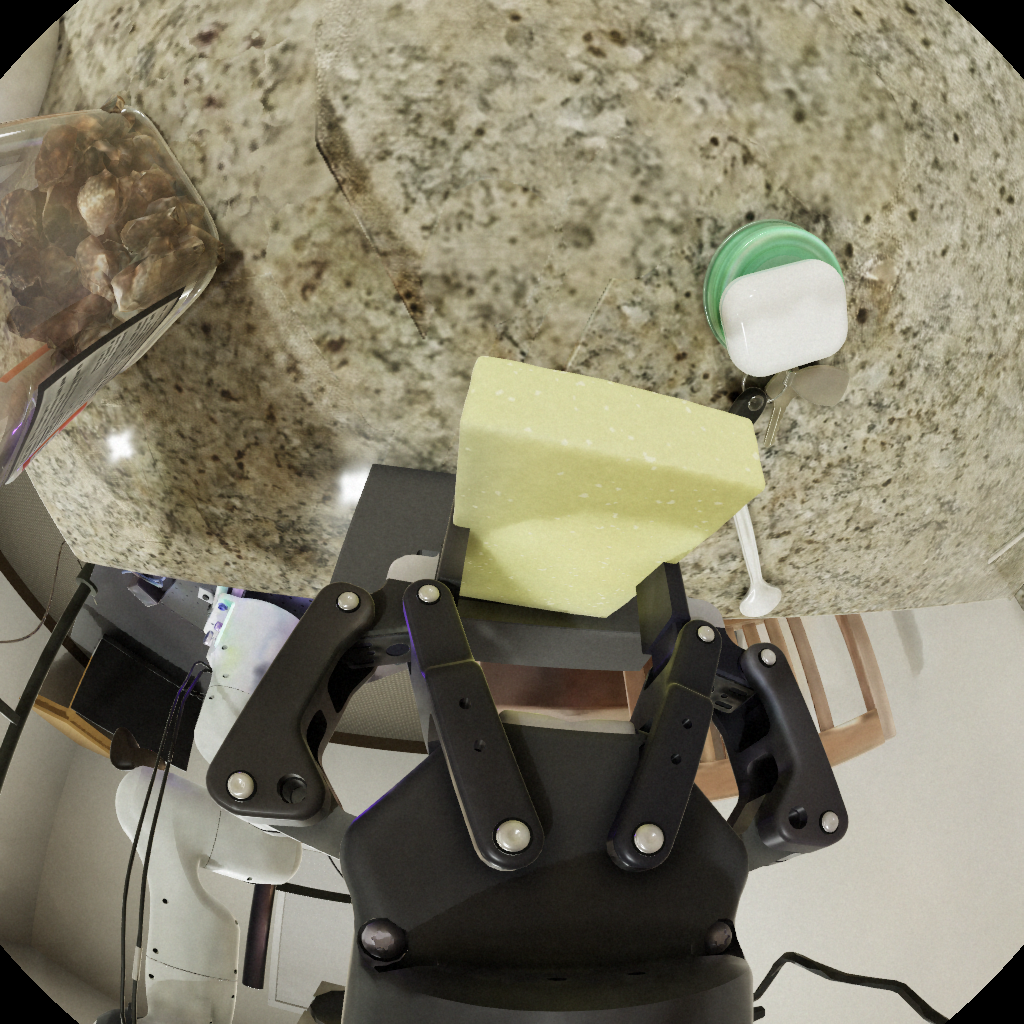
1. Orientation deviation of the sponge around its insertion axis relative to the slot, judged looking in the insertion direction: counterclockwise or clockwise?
clockwise
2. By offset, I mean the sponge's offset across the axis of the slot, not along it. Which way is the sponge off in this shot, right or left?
It's off to the right.
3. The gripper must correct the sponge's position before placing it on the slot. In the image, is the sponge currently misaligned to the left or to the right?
To the right
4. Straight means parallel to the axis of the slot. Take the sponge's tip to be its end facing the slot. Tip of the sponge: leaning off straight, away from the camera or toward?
Away
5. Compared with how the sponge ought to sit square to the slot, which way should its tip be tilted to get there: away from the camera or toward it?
Toward it
